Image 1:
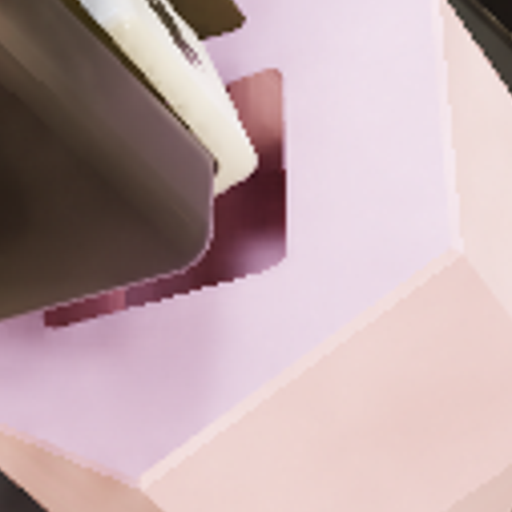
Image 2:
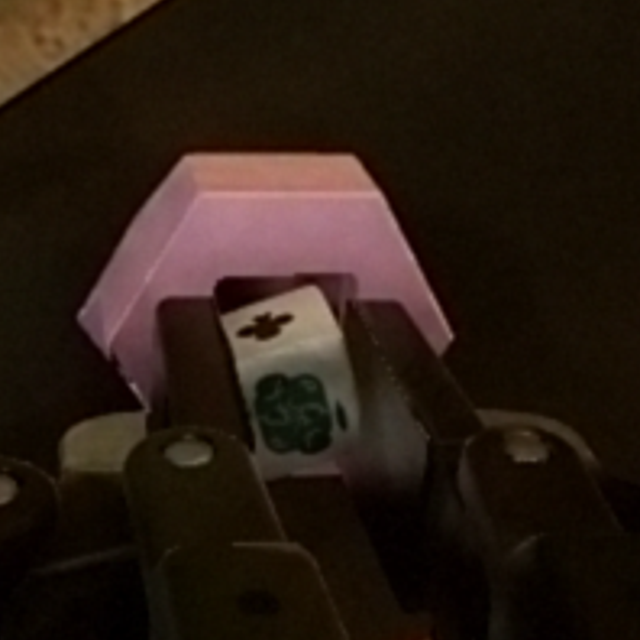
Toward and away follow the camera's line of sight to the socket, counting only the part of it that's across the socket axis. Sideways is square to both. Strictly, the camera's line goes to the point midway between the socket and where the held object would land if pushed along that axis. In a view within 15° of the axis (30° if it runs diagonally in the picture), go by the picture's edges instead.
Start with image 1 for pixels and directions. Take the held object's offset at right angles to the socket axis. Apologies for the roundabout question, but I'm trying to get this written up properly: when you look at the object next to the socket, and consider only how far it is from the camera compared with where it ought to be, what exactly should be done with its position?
Move it closer to the camera

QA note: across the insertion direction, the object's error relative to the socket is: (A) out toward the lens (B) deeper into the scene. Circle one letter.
B

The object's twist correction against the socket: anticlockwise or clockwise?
The twist correction is clockwise.

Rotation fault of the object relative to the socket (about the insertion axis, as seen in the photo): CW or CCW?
CCW
